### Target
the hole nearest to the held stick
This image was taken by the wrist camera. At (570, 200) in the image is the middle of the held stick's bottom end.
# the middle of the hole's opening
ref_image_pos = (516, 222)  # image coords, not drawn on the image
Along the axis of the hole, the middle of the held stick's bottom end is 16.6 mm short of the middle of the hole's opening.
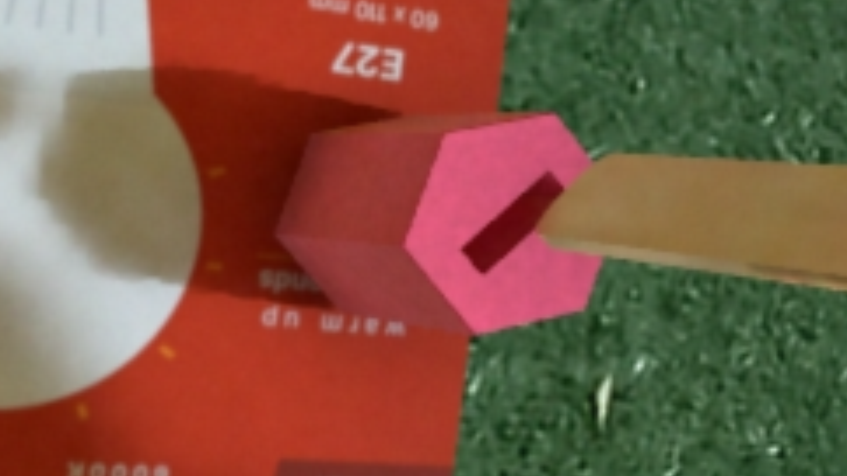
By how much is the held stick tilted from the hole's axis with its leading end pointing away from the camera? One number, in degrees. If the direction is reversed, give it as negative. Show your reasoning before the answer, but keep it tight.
Leading end at (570, 200)
50 mm back along its center line: (833, 225)
If it were straight, that would be at (843, 212)
The difference has a component of 9.0 px towards the camera
At about 11.98 px/mm, that's 9.0 / 11.98 = 0.8 mm
Its rear end leans asin(0.8 / 50) = 1° that way, so its leading end points away from the camera
=> 1
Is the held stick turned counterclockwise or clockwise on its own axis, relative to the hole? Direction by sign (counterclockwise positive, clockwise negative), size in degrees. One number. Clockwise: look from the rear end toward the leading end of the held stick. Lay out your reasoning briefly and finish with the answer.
Across its leading end, its midline runs from (537, 235) to (602, 165)
Matched to the hole, that would run from (534, 232) to (605, 168)
So it's rolled about 6° counterclockwise
=> 6
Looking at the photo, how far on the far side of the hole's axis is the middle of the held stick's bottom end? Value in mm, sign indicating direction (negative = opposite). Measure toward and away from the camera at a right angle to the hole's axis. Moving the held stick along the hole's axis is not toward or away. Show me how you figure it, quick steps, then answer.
Leading end at (570, 200), hole at (516, 222)
Gap along the axis ≈ 16.6 mm
Pushed straight in, it lands at (500, 196)
Its miss has a component of 17.6 px towards the camera
Scale that way ≈ 9.96 px/mm
Offset = 17.6 / 9.96 = 1.8 mm
=> -1.8
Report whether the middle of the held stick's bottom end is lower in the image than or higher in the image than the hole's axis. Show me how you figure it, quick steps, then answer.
Leading end at (570, 200), hole at (516, 222)
Gap along the axis ≈ 16.6 mm
Pushed straight in, it lands at (500, 196)
Its miss has a component of 24.8 px up in the image
Scale that way ≈ 10.49 px/mm
Offset = 24.8 / 10.49 = 2.4 mm
=> higher
